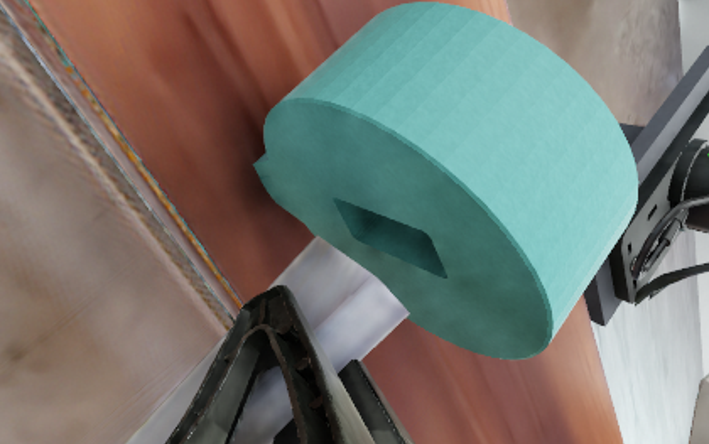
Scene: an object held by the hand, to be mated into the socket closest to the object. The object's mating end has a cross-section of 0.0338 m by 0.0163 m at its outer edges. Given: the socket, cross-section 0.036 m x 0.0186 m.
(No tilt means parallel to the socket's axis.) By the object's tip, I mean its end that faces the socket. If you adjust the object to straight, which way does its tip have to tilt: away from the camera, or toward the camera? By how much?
Away from the camera, 13 degrees
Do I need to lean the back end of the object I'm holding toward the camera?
Yes.
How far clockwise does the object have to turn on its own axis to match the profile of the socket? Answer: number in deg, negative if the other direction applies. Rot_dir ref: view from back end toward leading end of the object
9
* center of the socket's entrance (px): [387, 236]
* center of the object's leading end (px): [360, 271]
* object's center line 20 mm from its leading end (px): [310, 328]
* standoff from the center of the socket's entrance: 12.0 mm
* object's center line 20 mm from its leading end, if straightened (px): [311, 327]
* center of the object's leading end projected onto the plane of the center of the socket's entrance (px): [387, 241]
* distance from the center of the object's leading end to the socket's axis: 2.7 mm
